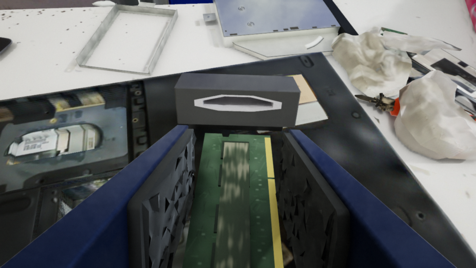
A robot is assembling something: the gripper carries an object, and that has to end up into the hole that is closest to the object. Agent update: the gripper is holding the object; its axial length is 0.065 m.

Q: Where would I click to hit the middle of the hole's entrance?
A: (238, 103)
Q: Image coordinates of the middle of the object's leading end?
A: (237, 135)
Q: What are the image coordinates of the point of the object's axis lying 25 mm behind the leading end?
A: (236, 179)
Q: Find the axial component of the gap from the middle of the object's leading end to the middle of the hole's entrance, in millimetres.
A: 12.7
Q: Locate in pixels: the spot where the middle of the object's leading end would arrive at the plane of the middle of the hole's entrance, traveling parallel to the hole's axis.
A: (237, 121)
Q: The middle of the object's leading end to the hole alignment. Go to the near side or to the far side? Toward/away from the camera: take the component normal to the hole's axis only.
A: Near side
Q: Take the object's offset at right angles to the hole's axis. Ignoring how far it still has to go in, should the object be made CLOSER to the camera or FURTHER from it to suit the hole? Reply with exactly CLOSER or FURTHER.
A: CLOSER
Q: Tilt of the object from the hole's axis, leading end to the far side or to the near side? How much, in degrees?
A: 10 deg to the near side
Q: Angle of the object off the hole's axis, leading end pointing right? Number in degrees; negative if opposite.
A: 1
